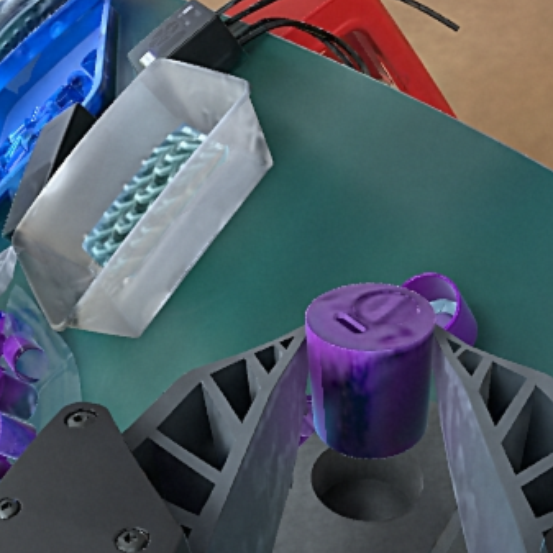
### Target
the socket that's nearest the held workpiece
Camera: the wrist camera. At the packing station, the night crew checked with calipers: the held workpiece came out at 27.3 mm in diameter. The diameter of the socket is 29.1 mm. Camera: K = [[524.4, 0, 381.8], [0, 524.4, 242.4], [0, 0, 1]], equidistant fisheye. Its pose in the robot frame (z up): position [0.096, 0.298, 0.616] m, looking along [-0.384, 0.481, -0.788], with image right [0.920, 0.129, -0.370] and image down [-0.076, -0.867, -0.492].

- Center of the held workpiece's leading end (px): (371, 418)
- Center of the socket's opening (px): (367, 476)
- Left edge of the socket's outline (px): (311, 472)
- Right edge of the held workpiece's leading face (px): (428, 419)
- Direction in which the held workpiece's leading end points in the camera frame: [-0.01, 0.91, 0.40]
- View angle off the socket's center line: 41°
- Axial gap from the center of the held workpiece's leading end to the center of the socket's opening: 19.0 mm
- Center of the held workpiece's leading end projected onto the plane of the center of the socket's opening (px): (367, 470)
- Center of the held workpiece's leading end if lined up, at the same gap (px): (370, 425)
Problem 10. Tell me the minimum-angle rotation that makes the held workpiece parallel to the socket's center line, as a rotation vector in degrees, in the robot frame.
[-1, 2, -2]
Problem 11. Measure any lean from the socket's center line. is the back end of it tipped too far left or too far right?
left
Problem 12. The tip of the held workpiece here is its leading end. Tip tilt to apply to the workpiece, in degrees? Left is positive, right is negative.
+3°
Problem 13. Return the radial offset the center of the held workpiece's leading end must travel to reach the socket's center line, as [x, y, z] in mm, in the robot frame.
[0.7, -1.9, 1.3]
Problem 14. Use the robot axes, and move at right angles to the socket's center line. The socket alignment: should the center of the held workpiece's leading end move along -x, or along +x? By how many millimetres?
0.7 mm +x
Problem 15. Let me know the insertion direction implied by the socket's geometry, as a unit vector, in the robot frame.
[-0.28, -0.60, -0.75]
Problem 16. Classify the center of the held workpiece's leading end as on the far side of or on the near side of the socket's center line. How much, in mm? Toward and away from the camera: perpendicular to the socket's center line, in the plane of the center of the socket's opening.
2.4 mm to the far side
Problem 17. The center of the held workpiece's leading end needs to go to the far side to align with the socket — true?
No
